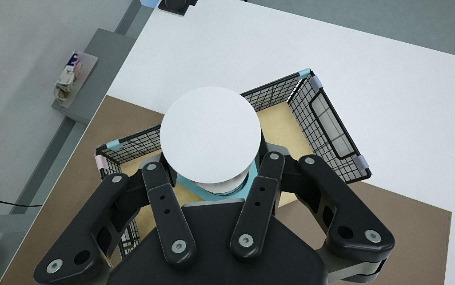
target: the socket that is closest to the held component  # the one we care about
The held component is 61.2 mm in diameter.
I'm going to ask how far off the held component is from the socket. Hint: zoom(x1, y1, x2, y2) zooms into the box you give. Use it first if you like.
zoom(160, 90, 290, 220)
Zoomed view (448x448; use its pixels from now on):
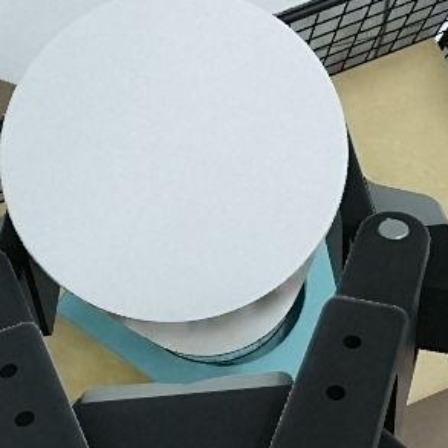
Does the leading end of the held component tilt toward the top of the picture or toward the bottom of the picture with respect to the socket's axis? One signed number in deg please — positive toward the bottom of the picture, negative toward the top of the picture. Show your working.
Leading end at (213, 280)
50 mm back along its center line: (207, 261)
If it were straight, that would be at (206, 254)
The difference has a component of 6.8 px toward the bottom of the picture
At about 3.14 px/mm, that's 6.8 / 3.14 = 2.2 mm
Its upper end leans asin(2.2 / 50) = 3° that way, so its leading end points toward the top of the picture
Answer: -3
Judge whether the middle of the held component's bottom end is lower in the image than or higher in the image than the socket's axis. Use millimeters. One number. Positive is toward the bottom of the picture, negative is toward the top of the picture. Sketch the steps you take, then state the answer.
Leading end at (213, 280), socket at (224, 281)
Gap along the axis ≈ 10.5 mm
Pushed straight in, it lands at (214, 284)
Its miss has a component of 3.3 px toward the bottom of the picture
Scale that way ≈ 2.58 px/mm
Offset = 3.3 / 2.58 = 1.3 mm
Answer: 1.3
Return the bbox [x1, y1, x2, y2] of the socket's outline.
[141, 201, 306, 366]
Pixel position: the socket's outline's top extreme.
(224, 201)
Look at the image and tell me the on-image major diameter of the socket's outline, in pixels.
165
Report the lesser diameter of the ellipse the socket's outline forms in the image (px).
163
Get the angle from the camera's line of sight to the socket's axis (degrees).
9
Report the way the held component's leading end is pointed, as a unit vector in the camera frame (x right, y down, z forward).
[0.01, 0.24, 0.97]
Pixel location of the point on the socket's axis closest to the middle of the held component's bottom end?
(223, 277)
